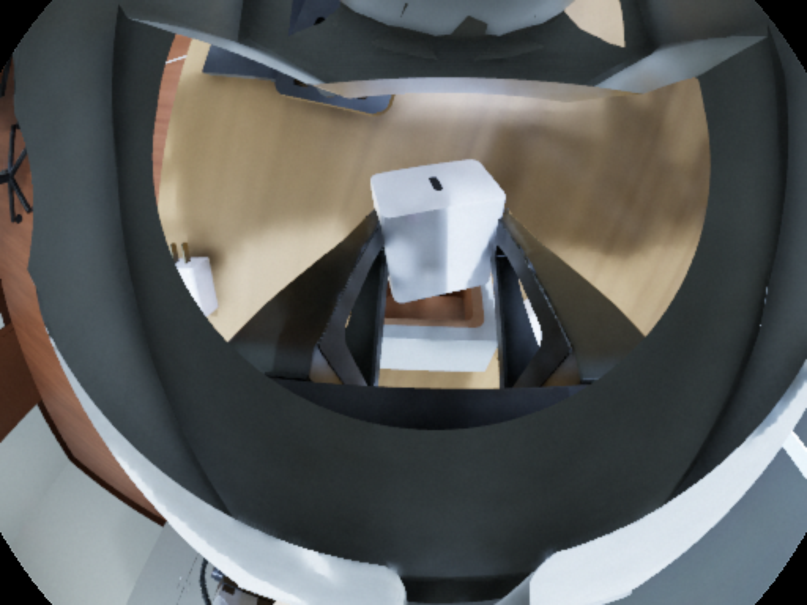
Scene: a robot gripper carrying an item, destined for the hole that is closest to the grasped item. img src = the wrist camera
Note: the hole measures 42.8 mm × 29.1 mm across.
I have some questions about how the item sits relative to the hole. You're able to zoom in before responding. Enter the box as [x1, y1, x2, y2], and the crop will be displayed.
[350, 190, 610, 450]
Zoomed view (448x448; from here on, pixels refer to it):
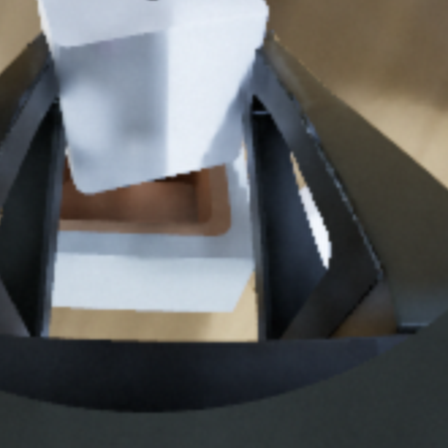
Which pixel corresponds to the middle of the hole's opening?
(131,176)
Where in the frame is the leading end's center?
(147,177)
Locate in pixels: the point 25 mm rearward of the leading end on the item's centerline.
(148,111)
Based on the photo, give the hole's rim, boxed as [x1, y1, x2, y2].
[47, 134, 213, 224]
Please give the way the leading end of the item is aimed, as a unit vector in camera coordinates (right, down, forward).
[0.07, 0.58, 0.81]
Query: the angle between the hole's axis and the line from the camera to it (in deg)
37
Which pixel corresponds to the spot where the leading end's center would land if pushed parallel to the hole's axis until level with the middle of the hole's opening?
(146,184)
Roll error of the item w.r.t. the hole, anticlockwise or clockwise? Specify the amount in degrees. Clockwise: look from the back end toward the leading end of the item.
16° anticlockwise
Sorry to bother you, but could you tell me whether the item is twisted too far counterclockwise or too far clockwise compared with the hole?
Counterclockwise
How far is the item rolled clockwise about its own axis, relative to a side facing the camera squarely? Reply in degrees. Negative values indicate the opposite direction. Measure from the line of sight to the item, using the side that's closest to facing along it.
-17
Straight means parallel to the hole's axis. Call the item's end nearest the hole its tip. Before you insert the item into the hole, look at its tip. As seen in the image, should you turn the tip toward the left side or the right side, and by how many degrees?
The left side, 3 degrees
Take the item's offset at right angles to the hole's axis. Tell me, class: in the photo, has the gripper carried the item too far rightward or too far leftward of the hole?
It has carried it too far rightward.
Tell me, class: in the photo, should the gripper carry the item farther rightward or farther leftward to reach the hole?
It should carry it farther leftward.
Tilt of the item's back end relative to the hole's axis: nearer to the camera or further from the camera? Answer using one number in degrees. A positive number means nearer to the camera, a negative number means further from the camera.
0
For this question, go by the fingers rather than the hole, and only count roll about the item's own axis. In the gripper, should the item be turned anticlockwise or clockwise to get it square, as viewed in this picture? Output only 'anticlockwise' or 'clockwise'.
clockwise
